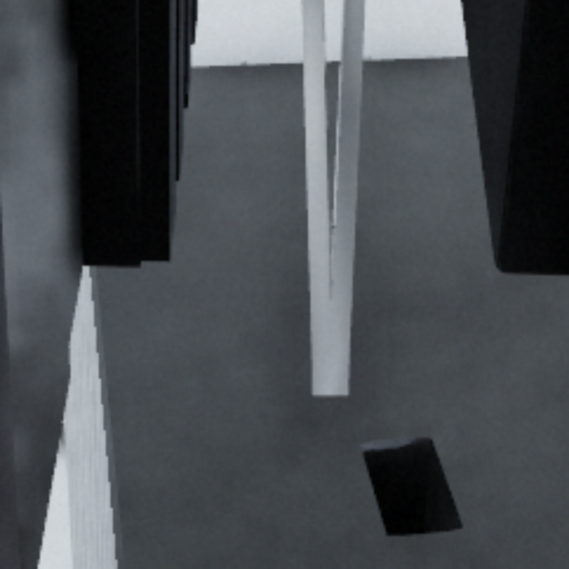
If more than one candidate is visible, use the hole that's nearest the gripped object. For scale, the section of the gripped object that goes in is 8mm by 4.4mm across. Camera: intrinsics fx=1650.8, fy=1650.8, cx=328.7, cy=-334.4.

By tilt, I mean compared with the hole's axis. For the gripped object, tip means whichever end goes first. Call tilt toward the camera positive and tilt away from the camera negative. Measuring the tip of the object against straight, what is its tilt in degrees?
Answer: +5°
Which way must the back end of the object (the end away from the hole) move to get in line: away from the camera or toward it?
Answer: Toward it
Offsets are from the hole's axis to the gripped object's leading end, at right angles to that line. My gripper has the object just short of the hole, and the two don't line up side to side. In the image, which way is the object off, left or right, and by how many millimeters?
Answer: Left, 6.3 mm
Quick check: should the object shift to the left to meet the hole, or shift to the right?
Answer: It should shift to the right.
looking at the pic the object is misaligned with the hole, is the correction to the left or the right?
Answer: to the right
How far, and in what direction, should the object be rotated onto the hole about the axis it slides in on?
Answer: 12 degrees counterclockwise
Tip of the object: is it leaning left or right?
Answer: Right.
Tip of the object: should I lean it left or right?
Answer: Left.
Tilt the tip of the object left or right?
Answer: Left
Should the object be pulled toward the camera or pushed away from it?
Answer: pulled
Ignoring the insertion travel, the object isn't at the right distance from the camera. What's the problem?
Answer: It's too far from the camera.
